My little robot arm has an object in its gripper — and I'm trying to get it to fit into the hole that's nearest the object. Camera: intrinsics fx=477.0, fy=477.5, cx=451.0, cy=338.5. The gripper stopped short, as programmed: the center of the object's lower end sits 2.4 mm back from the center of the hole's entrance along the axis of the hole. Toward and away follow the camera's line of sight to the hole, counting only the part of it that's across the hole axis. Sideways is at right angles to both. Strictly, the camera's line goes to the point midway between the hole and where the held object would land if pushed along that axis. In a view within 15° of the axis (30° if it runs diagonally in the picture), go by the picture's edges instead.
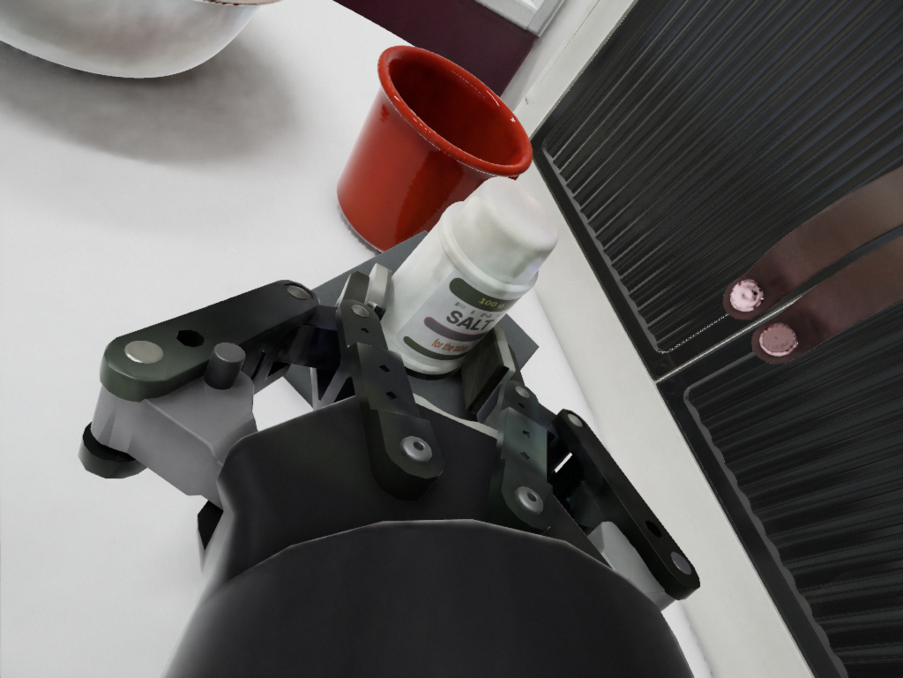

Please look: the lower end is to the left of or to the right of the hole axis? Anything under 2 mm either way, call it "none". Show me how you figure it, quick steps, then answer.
Lower end at (419, 326), hole at (418, 330)
Gap along the axis ≈ 2.4 mm
Pushed straight in, it lands at (417, 329)
Its miss has a component of 1.4 px left
Scale that way ≈ 2.48 px/mm
Offset = 1.4 / 2.48 = 0.6 mm
Answer: none
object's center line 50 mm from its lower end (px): (490, 244)
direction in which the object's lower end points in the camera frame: [-0.51, 0.52, 0.68]
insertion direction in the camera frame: [-0.51, 0.53, 0.68]
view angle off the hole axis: 45°
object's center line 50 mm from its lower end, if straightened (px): (489, 243)
